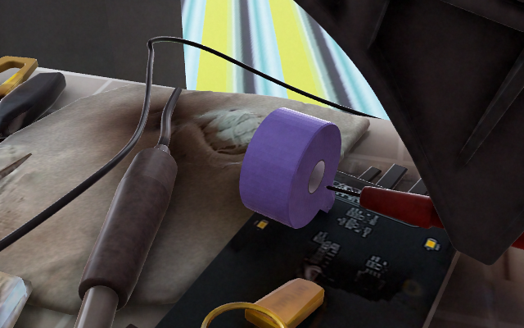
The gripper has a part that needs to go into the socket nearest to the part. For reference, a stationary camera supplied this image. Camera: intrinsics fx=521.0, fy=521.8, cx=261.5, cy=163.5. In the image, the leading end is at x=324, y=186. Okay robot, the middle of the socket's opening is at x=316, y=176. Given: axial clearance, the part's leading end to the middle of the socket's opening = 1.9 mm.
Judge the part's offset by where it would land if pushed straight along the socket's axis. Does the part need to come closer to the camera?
Yes.
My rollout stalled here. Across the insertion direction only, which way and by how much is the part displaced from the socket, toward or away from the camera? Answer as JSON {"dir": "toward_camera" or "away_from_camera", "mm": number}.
{"dir": "away_from_camera", "mm": 5}
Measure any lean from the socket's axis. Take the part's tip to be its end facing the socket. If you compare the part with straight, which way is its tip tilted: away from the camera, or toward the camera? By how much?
Toward the camera, 4 degrees
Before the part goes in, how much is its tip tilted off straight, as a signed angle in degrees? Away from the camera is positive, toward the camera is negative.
-4°
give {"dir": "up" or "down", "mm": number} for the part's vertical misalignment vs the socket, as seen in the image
{"dir": "down", "mm": 2}
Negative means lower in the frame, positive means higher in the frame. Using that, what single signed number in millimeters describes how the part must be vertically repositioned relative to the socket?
+2 mm
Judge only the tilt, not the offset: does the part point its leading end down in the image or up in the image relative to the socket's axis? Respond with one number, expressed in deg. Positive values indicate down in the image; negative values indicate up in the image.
+6
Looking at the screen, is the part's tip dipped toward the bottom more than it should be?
Yes
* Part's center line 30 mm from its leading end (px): x=412, y=208
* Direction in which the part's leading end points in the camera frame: [-0.90, -0.22, 0.37]
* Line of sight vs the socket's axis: 70 deg
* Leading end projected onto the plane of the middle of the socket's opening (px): x=319, y=184
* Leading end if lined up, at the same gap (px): x=321, y=178
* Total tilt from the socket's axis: 8 deg
